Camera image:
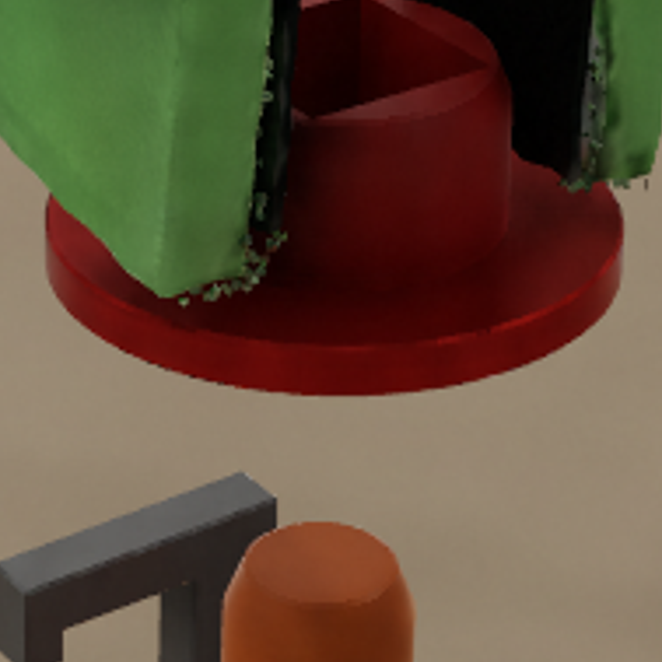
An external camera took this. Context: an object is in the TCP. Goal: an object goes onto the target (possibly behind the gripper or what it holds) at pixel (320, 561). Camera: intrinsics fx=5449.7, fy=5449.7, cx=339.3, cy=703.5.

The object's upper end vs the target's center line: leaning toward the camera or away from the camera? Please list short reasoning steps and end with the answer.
If it were straight, the object would be seen about 59° from end-on
It's seen about 63° from end-on
Its upper end leans 63 - 59 = 4° away from the camera, so its lower end points toward the camera
Answer: Away
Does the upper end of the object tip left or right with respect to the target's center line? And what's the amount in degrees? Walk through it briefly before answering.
Lower end at [333, 265]
10 mm back along its center line: [336, 134]
If it were straight, that would be at [337, 139]
The difference has a component of 2.1 px left
At about 14.63 px/mm, that's 2.1 / 14.63 = 0.1 mm
Its upper end leans asin(0.1 / 10) = 1° that way, so its lower end points right
Answer: Left, 1°
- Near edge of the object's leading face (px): [328, 401]
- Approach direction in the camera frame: [-0.03, 0.81, 0.59]
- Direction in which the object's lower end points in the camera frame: [-0.02, 0.85, 0.52]
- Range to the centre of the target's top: 39.3 cm
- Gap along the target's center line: 25.1 mm
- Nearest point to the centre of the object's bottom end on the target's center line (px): [330, 262]
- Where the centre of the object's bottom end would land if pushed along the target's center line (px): [323, 563]
